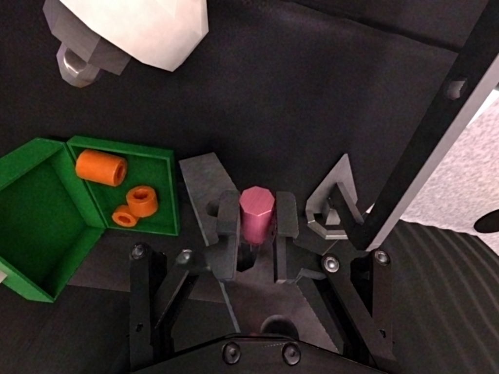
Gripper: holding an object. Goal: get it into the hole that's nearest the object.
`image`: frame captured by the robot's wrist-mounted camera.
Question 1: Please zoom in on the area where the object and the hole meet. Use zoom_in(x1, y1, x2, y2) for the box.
zoom_in(200, 190, 320, 310)
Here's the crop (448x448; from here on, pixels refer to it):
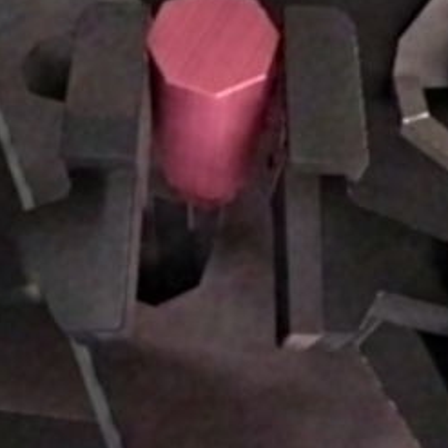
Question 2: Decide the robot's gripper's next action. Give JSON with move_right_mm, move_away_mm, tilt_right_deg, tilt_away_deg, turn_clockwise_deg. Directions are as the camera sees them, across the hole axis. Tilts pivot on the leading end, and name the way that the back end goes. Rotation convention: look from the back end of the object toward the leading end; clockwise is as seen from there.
{"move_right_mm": -8.7, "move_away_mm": -1.5, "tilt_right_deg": 0, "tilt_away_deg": 9, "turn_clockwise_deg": 0}
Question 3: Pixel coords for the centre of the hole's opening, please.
(153, 247)
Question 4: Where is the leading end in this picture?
(205, 234)
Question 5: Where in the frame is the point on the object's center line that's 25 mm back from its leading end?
(207, 167)
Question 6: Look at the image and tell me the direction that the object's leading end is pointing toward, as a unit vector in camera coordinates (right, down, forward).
[0.01, 0.63, 0.78]
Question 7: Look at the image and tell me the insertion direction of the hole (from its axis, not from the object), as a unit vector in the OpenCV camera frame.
[0.02, 0.74, 0.67]
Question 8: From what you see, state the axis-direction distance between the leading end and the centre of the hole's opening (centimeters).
0.1
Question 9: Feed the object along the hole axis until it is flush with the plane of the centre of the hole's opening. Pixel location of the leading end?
(205, 237)
